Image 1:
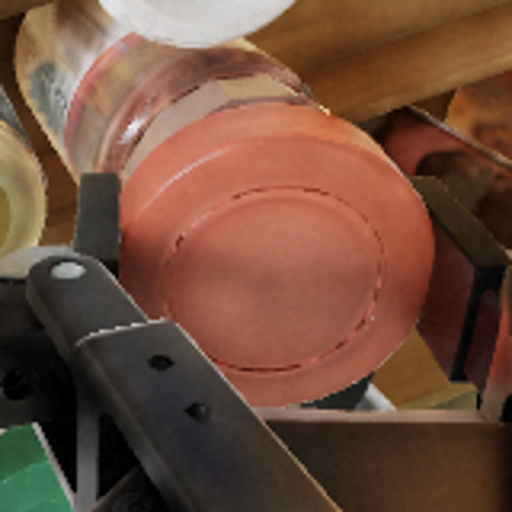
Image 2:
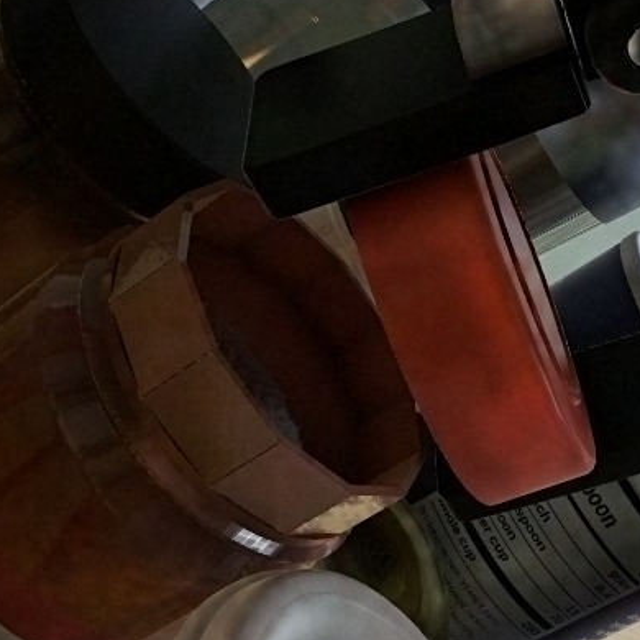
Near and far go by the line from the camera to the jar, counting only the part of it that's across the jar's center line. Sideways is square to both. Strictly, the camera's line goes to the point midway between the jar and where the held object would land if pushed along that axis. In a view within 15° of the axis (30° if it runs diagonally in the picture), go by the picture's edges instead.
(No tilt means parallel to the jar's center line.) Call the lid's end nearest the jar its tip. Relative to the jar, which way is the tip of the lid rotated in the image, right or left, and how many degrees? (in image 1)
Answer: Right, 11.4 degrees
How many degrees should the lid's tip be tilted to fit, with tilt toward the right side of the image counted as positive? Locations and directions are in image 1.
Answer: -11.4°
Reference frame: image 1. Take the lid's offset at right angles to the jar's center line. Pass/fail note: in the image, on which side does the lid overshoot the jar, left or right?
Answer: Left
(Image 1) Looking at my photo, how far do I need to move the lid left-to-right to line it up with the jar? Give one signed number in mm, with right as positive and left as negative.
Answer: +3.3 mm
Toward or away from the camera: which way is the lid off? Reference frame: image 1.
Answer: Toward the camera
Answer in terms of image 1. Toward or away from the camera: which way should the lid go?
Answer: Away from the camera
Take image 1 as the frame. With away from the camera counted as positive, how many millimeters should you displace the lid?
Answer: 3.9 mm
